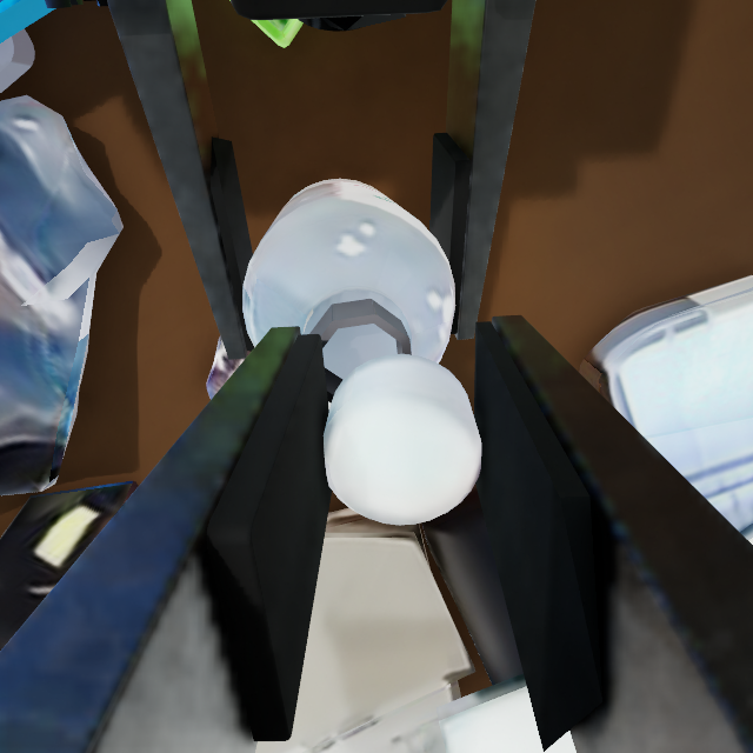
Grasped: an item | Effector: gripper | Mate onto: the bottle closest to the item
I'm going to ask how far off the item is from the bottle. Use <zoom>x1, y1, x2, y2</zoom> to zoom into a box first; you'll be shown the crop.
<zoom>230, 250, 530, 550</zoom>
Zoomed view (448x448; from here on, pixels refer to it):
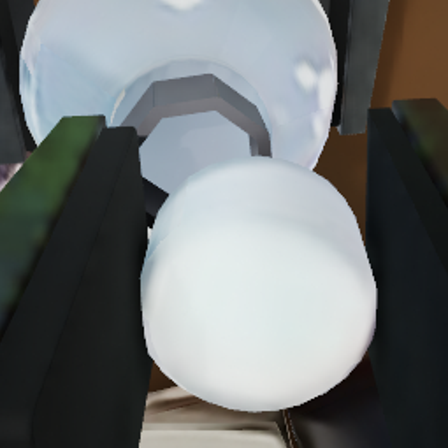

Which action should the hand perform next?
Swing the item's rear end 7° to the right and 2° further from the camera, pivoting on its leading end. Shift the item 3.8 mm to the left and 8.1 mm nearer to the camera. Then push it straight on.
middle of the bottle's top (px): (197, 175)
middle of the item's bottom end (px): (255, 255)
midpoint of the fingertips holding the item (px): (252, 227)
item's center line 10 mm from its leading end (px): (256, 306)
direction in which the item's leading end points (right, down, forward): [0.03, -0.39, 0.92]
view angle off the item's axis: 28°
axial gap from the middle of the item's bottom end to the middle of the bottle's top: 5.1 mm
